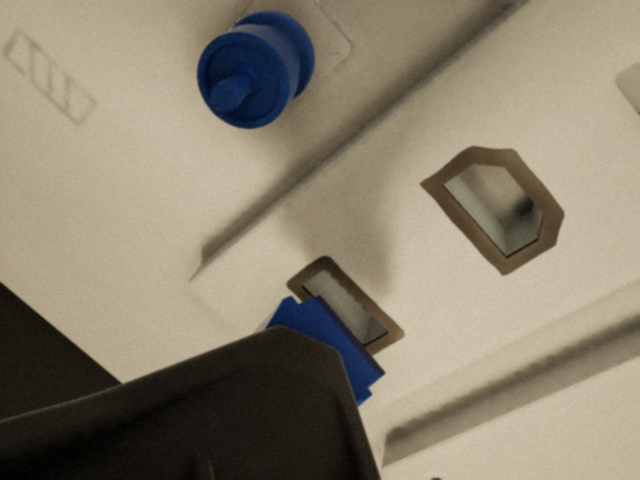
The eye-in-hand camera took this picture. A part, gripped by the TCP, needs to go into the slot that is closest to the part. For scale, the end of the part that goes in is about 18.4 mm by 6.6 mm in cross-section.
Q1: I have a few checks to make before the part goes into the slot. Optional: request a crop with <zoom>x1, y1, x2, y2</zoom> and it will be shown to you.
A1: <zoom>200, 160, 440, 400</zoom>
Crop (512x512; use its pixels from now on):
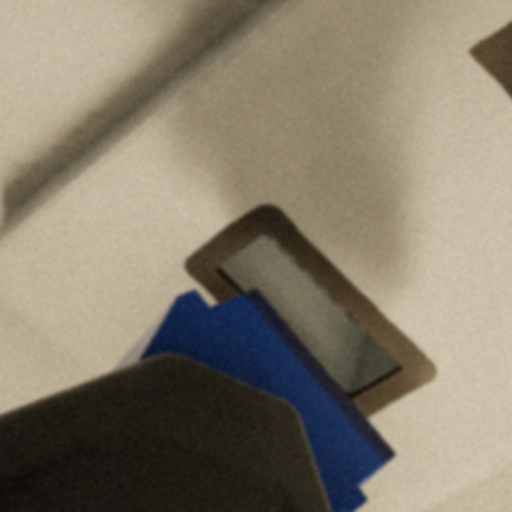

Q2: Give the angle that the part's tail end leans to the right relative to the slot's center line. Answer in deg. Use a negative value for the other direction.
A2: -22

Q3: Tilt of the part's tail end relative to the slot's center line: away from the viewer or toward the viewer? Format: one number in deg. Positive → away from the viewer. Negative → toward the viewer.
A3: -16

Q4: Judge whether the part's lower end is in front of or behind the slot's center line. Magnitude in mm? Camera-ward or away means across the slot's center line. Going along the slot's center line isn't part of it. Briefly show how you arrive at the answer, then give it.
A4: Leading end at [302, 391], slot at [309, 319]
Gap along the axis ≈ 12.7 mm
Pushed straight in, it lands at [327, 304]
Its miss has a component of 19.4 px toward the viewer
Scale that way ≈ 8.3 px/mm
Offset = 19.4 / 8.3 = 2.3 mm
=> In front, 2.3 mm

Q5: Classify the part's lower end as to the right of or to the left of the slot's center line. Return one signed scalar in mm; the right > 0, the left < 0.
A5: 1.2

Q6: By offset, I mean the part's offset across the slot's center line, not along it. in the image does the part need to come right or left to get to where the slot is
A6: left

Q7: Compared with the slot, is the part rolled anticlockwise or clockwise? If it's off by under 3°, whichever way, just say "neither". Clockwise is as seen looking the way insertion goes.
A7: Anticlockwise

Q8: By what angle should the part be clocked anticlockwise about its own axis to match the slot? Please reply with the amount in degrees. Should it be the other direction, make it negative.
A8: -11
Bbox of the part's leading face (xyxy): [213, 287, 397, 498]
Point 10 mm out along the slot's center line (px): [289, 386]
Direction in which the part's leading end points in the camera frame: [0.51, -0.13, 0.85]
